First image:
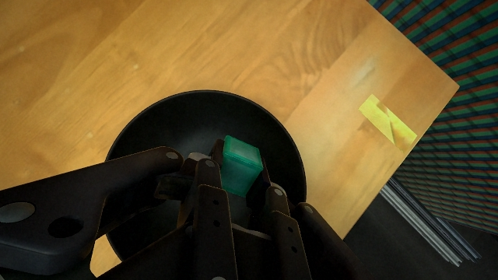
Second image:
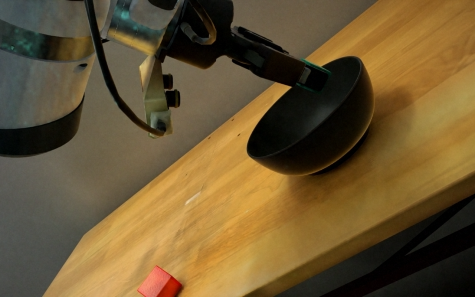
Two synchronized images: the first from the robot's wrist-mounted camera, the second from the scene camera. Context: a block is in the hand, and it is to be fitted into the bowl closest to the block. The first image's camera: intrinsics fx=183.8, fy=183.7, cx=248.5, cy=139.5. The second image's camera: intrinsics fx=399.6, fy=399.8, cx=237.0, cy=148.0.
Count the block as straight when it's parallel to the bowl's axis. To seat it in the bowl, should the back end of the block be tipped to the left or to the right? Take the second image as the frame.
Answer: right
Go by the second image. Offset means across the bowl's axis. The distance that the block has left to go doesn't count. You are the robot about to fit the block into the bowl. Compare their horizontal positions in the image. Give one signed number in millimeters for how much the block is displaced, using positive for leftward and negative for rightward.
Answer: -37 mm
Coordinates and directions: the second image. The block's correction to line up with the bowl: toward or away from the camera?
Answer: Away
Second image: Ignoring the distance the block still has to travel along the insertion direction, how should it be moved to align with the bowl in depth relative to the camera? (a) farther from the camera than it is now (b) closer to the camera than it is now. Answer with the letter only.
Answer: a
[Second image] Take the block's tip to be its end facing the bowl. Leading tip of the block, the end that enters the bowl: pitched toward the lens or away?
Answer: Away
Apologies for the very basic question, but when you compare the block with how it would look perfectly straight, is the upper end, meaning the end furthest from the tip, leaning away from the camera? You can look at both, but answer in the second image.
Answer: No
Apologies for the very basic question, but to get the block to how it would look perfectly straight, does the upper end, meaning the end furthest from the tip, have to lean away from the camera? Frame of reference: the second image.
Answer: Yes
